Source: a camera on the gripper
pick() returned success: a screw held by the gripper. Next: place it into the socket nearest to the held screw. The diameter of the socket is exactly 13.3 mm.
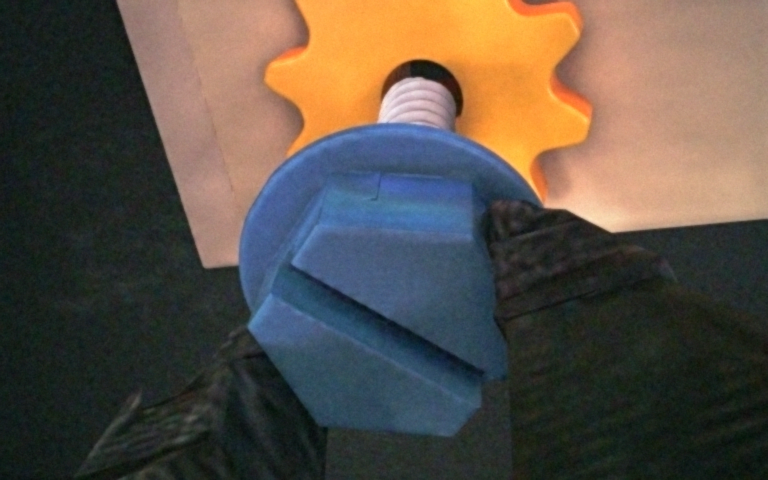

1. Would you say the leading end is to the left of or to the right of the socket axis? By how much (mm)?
right, 0.3 mm

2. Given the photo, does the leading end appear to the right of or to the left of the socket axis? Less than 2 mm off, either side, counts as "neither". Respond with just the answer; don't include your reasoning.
neither

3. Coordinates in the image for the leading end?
(414, 111)

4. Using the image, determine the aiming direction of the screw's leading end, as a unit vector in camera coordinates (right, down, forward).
[0.08, -0.50, 0.86]

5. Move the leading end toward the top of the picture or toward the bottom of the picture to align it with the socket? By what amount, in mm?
down, 0.2 mm

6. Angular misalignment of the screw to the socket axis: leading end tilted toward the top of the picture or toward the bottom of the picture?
up

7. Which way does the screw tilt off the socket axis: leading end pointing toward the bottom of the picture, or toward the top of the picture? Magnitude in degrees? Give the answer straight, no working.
up, 4°

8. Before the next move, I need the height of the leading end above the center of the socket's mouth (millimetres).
6.3 mm

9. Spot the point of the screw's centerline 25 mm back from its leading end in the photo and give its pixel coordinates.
(405, 183)

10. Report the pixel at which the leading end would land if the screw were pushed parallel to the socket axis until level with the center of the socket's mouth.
(423, 100)

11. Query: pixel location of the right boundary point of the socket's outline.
(462, 104)

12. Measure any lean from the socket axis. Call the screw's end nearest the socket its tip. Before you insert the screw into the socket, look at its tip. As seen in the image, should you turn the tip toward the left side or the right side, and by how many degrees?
The right side, 10 degrees

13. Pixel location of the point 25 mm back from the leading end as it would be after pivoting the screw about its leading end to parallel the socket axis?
(372, 167)

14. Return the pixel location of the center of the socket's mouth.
(421, 101)
